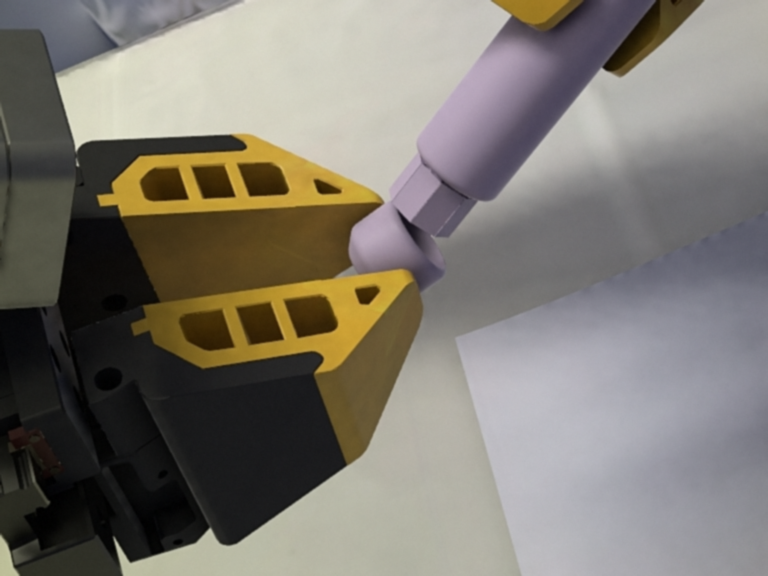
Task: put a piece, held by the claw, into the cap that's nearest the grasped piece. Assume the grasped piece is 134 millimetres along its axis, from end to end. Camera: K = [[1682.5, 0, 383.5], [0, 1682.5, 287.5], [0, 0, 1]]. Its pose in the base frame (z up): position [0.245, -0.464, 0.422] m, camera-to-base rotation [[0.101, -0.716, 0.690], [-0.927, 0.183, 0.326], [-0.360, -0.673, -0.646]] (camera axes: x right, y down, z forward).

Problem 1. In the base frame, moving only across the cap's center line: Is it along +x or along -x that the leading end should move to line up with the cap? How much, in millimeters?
7.2 mm +x

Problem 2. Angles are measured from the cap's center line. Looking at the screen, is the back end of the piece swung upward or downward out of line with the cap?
upward

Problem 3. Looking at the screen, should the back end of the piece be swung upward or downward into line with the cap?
downward

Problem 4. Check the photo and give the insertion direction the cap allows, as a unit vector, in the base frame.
[-0.31, 0.92, -0.25]

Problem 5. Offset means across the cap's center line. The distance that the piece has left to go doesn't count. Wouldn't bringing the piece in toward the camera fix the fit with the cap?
No

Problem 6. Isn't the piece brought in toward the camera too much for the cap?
Yes

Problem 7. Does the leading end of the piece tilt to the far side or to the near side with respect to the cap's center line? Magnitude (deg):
7 deg to the far side

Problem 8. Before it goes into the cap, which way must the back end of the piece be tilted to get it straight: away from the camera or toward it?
The back end must be tilted 7° away from the camera.

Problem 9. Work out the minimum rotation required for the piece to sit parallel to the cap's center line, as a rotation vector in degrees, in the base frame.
[16, 4, -4]
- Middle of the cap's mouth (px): (420, 236)
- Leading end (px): (418, 213)
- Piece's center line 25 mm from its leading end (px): (487, 126)
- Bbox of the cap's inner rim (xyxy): [396, 203, 444, 269]
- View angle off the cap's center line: 78 deg
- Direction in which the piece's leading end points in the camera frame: [-0.58, 0.73, 0.36]
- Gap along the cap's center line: 5.1 mm
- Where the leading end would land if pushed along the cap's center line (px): (400, 226)
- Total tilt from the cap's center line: 17 deg
